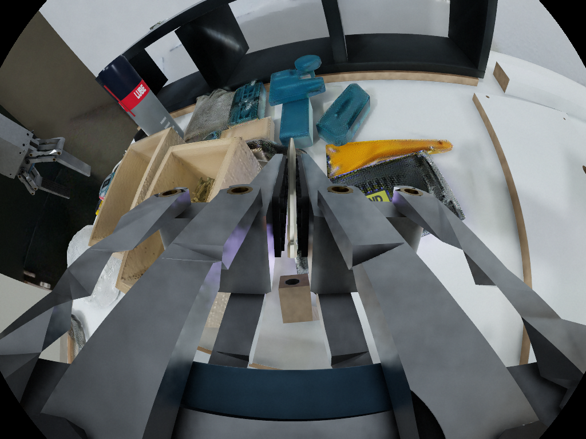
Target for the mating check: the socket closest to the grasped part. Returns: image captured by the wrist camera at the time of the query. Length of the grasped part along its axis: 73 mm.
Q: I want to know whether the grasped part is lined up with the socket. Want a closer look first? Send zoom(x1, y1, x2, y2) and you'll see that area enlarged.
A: zoom(220, 190, 330, 300)
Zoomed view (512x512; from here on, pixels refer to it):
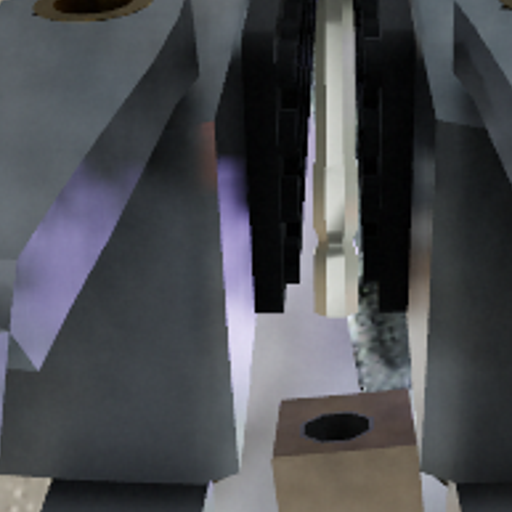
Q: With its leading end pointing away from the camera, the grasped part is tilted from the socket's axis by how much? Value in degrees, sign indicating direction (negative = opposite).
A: +1
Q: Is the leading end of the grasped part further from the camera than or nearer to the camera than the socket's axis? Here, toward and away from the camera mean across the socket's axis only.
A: Nearer
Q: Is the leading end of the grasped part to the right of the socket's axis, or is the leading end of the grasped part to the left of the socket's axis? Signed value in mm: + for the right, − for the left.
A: +1.7
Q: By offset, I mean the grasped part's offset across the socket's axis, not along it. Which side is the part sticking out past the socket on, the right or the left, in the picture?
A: right
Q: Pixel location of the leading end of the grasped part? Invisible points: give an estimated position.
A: (336, 309)
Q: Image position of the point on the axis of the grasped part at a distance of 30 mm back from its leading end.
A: (334, 90)
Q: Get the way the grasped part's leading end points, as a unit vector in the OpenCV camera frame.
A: [0.01, 0.99, 0.17]
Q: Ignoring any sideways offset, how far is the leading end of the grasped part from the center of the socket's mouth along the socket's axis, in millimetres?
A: 18.2 mm
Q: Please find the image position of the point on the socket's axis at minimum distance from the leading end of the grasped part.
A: (323, 307)
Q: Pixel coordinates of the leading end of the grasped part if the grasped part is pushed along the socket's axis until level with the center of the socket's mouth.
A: (349, 430)
